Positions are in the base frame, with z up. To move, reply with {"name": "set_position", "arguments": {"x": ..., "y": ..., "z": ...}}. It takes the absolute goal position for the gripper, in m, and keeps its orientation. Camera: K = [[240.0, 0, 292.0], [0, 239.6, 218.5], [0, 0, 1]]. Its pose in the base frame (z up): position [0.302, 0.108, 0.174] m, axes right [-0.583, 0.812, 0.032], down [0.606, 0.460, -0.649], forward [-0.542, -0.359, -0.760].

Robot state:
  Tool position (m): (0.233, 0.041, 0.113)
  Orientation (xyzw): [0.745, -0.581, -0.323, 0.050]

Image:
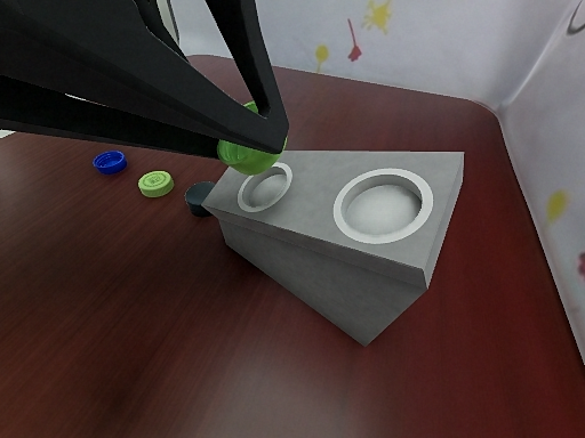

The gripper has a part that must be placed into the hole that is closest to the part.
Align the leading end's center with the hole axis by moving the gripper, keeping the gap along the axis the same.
{"name": "set_position", "arguments": {"x": 0.234, "y": 0.021, "z": 0.104}}
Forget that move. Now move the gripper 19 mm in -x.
{"name": "set_position", "arguments": {"x": 0.214, "y": 0.041, "z": 0.113}}
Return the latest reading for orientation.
[0.745, -0.581, -0.323, 0.050]
